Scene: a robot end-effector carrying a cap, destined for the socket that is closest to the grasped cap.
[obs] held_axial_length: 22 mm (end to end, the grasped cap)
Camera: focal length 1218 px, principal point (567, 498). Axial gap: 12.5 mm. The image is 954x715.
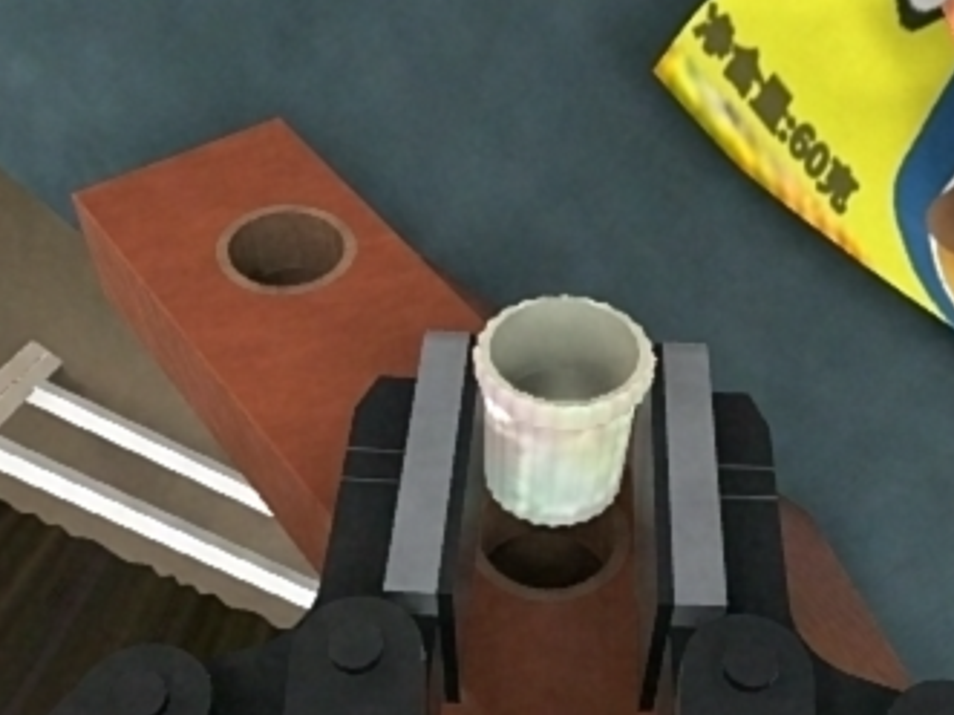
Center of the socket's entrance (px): (546, 532)
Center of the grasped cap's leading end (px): (552, 483)
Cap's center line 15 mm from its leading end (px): (556, 394)
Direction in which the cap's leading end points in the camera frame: [-0.04, 0.66, 0.75]
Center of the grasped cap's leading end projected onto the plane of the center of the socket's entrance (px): (548, 543)
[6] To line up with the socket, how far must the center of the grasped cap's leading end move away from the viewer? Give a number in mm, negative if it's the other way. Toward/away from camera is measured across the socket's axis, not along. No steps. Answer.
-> +2
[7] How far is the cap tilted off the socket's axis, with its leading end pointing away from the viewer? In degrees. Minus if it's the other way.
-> -4
